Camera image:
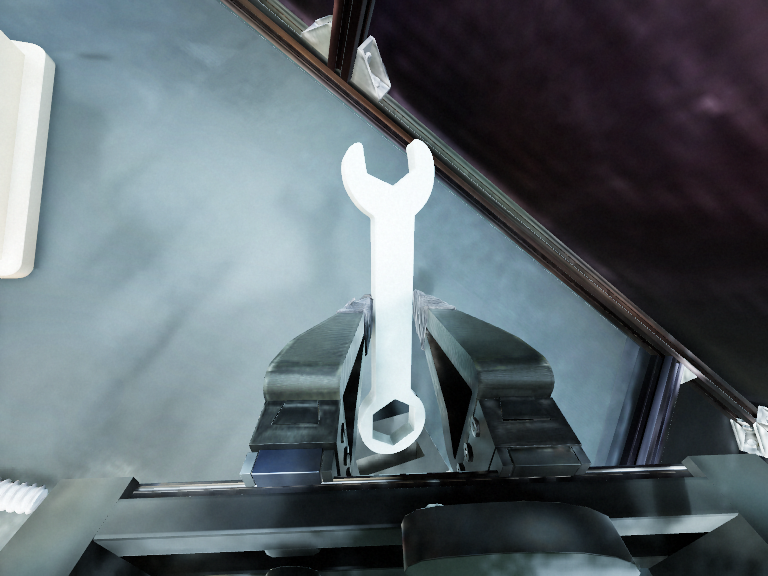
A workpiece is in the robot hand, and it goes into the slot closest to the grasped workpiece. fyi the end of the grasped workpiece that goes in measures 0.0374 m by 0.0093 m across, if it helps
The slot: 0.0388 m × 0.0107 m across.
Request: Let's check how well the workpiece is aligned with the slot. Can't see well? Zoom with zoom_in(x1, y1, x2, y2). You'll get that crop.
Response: zoom_in(310, 240, 620, 550)
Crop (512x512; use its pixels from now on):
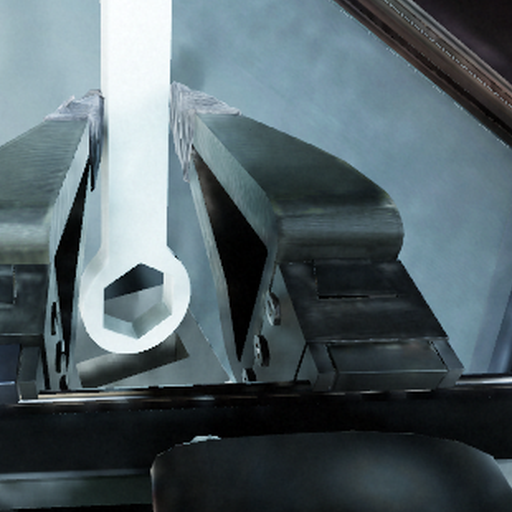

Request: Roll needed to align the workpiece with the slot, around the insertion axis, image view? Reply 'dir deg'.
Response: ccw 2.1

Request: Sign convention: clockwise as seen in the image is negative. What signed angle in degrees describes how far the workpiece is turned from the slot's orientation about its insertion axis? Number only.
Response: -2.1

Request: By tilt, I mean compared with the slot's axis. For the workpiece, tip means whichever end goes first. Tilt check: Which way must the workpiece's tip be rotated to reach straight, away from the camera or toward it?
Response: The tip must be rotated 11.0° away from the camera.

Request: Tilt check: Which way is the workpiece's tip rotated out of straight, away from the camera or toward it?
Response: The tip is rotated 11.0° toward the camera.

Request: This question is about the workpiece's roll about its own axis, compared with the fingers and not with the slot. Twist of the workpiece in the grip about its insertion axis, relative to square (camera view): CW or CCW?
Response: CCW

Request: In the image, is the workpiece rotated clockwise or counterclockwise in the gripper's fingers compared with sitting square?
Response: counterclockwise
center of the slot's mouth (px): (133, 360)
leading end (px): (134, 343)
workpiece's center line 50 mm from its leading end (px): (135, 206)
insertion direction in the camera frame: [0.00, 0.94, 0.35]
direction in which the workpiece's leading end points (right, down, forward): [0.00, 0.99, 0.17]
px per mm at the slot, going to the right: 2.9
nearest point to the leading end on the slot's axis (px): (133, 342)
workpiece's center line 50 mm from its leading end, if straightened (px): (136, 223)
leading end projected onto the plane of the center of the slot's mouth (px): (133, 360)
